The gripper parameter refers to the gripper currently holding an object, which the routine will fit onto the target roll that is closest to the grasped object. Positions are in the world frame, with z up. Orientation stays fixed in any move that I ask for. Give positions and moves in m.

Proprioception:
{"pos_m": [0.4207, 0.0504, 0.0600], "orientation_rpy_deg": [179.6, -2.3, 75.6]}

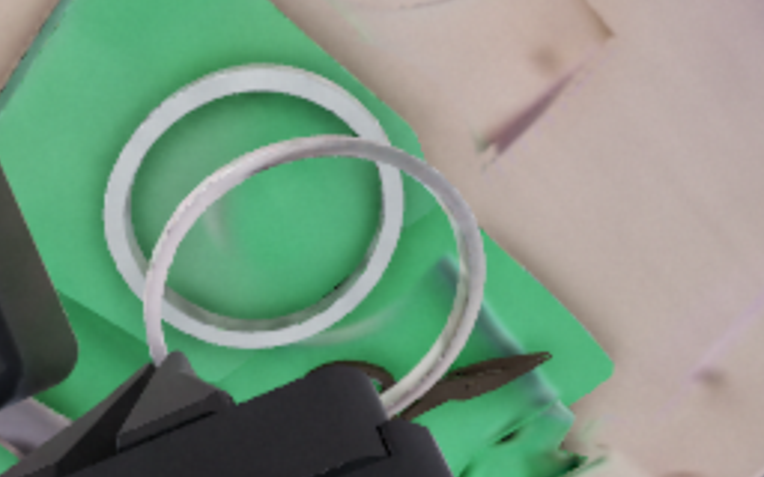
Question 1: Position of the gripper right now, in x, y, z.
[0.4207, 0.0504, 0.0600]
